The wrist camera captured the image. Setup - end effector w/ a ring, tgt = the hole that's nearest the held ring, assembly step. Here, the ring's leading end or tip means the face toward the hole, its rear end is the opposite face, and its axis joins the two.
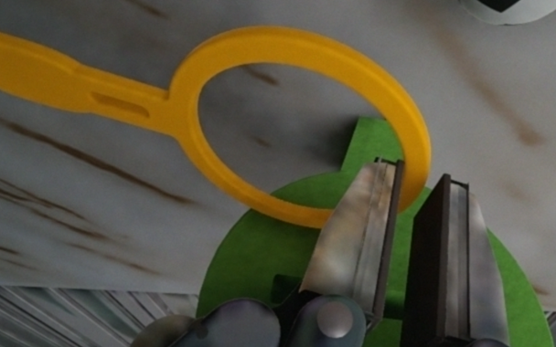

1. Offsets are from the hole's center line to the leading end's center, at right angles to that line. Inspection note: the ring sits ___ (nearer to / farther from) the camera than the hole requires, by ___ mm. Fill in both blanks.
Farther from, 14.2 mm
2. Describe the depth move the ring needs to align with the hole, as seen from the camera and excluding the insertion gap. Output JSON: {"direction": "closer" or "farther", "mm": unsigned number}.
{"direction": "closer", "mm": 14.2}
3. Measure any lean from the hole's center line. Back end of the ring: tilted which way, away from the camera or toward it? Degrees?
Toward the camera, 4.7°
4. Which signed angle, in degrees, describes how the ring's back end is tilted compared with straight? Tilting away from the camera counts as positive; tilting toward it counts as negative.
-4.7°
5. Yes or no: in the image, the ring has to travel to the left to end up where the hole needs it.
No
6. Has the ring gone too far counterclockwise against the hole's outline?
No
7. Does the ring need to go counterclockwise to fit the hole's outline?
Yes
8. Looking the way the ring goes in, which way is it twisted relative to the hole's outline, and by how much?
Clockwise, 8.3°
